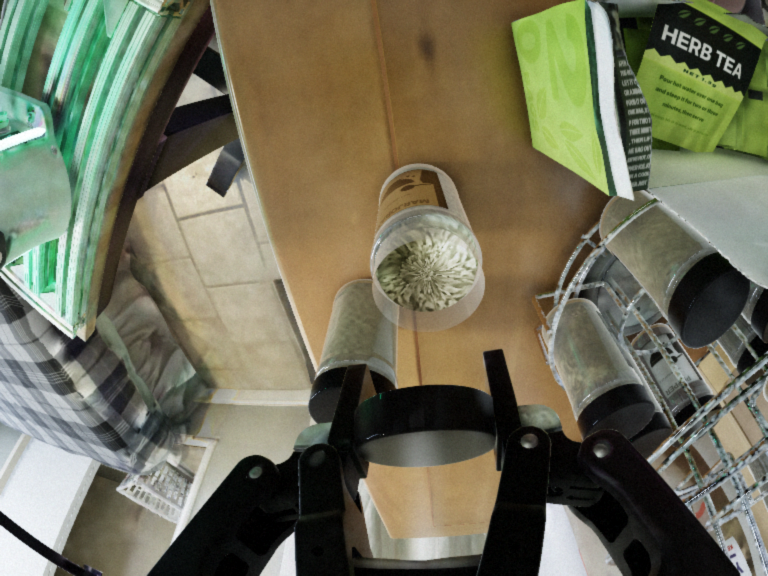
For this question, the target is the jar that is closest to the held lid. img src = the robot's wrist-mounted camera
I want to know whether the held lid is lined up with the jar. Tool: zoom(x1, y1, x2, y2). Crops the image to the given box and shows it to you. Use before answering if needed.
zoom(220, 190, 560, 530)
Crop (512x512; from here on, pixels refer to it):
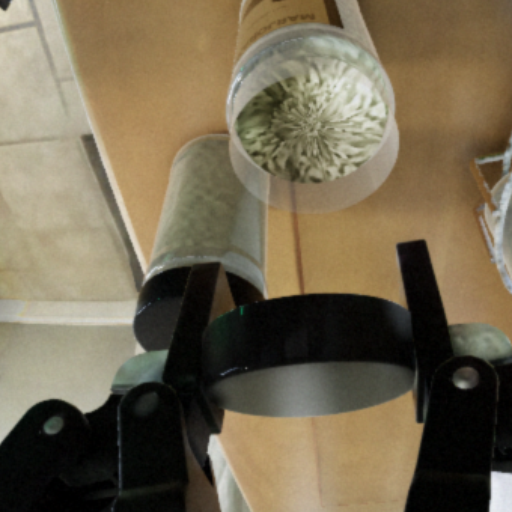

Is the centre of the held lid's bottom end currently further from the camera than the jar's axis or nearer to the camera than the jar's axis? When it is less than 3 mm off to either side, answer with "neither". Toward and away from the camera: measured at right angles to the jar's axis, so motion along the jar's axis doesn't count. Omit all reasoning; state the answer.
further

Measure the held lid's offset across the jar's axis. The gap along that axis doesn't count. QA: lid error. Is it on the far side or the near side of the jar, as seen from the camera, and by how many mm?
Far side, 22.5 mm

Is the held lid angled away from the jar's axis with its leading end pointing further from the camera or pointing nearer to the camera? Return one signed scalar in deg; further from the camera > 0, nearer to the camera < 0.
-14

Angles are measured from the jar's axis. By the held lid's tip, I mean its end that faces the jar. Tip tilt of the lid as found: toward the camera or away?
As found, the tip is tilted 14° toward the camera.

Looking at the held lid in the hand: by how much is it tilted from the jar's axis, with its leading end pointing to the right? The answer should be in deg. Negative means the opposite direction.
-1
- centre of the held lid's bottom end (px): [308, 337]
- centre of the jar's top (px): [311, 125]
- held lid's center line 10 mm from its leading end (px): [311, 382]
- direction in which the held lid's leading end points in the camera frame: [-0.01, -0.75, 0.66]
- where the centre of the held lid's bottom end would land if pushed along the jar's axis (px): [301, 195]
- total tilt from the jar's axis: 14°
